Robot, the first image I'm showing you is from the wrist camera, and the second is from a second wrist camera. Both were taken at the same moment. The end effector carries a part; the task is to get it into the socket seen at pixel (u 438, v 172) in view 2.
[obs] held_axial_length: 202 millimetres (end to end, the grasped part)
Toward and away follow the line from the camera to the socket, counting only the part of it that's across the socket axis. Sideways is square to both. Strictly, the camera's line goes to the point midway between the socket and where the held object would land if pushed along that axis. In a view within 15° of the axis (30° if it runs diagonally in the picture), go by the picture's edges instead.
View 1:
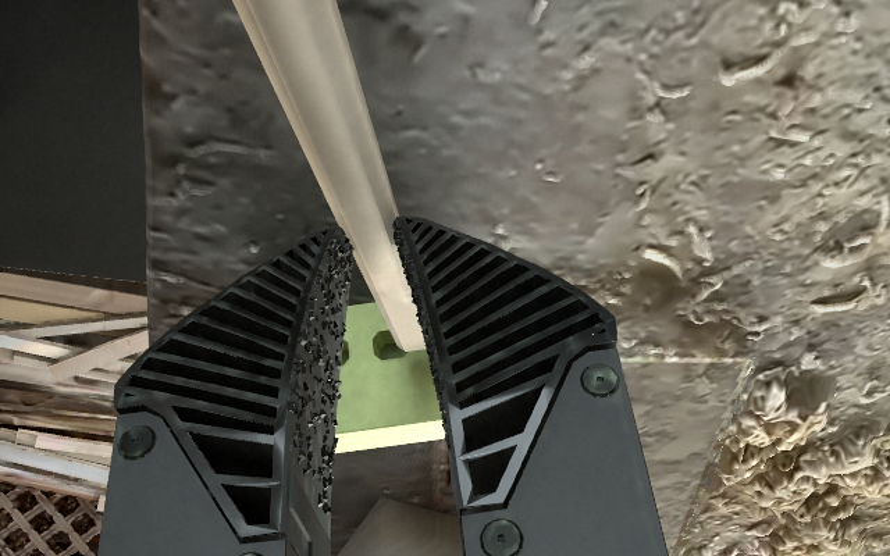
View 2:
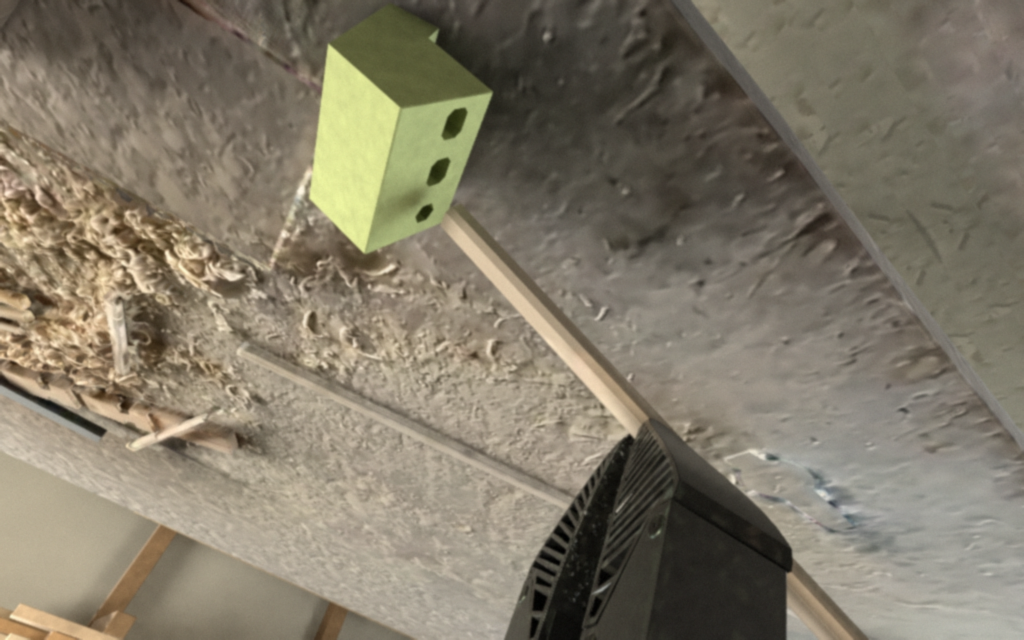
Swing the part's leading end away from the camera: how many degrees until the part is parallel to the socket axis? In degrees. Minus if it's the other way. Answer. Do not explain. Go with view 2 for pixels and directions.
-2
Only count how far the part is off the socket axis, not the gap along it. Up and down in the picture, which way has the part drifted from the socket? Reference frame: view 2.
Down
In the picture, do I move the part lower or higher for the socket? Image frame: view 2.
Move it higher in the picture.
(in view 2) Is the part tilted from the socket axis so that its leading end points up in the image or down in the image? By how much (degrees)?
up, 4°
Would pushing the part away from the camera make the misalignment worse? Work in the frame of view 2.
Yes
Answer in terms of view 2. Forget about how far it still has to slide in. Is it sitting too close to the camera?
No
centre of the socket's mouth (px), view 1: [390, 344]
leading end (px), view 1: [413, 336]
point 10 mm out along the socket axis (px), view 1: [386, 335]
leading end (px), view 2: [451, 216]
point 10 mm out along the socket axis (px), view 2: [458, 189]
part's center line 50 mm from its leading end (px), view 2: [546, 318]
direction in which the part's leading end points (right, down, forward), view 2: [-0.65, -0.72, 0.24]
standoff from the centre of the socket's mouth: 13 mm
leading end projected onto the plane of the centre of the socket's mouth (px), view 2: [426, 192]
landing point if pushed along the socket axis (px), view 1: [418, 348]
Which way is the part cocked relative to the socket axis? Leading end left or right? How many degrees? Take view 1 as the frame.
0°
